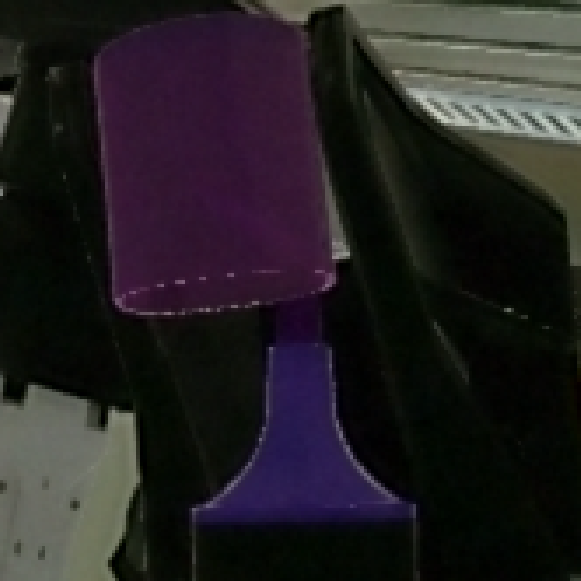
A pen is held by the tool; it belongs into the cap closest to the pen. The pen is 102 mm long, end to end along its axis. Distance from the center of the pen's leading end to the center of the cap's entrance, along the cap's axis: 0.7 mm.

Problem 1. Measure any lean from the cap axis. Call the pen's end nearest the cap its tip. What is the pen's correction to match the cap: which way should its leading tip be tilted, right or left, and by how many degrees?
Left, 5 degrees
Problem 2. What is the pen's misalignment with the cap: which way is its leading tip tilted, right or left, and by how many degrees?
Right, 5 degrees
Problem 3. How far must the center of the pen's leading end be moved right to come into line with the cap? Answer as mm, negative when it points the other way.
-8.9
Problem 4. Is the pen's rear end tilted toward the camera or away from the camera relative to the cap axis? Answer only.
away
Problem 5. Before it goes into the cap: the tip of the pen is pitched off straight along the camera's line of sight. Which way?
Toward the lens
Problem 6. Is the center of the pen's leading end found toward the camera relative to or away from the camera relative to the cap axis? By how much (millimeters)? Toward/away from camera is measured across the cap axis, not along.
0.8 mm away
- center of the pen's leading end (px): (299, 292)
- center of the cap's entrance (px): (225, 292)
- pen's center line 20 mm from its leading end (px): (303, 456)
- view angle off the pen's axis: 81 degrees
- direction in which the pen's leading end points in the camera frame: [-0.02, -1.00, -0.04]
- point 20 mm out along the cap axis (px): (242, 456)
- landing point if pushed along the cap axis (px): (298, 286)
